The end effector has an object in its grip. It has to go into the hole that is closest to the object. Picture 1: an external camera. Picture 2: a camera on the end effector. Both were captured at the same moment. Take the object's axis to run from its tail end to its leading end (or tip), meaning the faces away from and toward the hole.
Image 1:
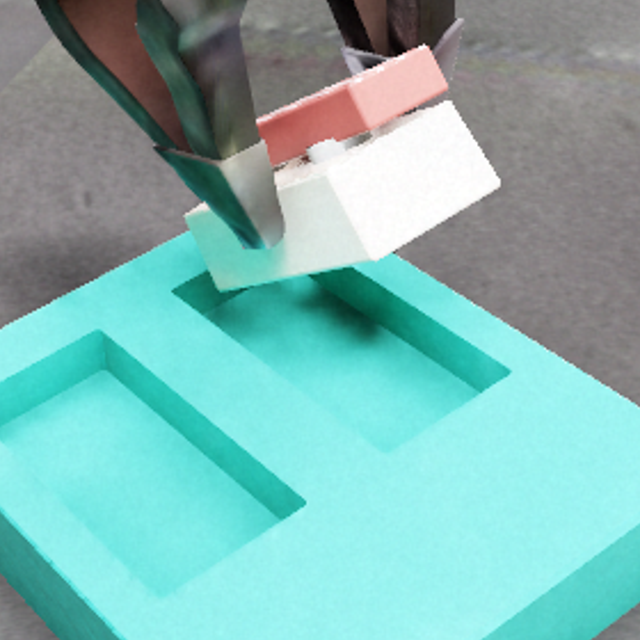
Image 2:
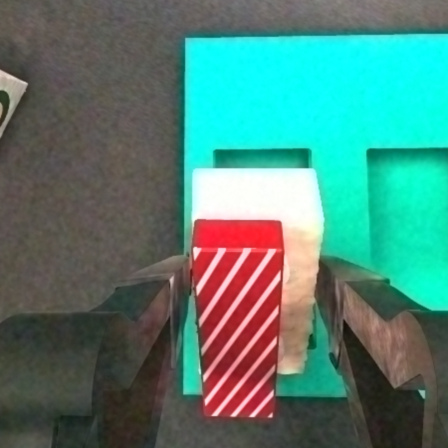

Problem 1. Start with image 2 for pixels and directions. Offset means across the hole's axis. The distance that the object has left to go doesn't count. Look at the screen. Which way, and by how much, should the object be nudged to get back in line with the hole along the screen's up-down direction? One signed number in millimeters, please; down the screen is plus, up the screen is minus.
+3 mm
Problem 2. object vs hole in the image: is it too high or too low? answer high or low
high
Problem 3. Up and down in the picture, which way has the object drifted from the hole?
Up
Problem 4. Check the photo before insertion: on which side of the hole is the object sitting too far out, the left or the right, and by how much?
The left, 4 mm
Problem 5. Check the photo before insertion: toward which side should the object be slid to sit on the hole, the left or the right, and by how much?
The right, 4 mm
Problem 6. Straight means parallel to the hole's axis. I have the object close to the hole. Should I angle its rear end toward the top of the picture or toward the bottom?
Top
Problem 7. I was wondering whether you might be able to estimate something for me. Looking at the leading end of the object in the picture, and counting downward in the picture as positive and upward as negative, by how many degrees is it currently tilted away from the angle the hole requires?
-38°
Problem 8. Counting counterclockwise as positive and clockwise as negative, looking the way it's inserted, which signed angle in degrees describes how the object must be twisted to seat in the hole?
2°
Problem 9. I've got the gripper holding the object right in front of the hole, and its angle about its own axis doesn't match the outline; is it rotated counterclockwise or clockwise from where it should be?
It's rotated 2° clockwise from where it should be.
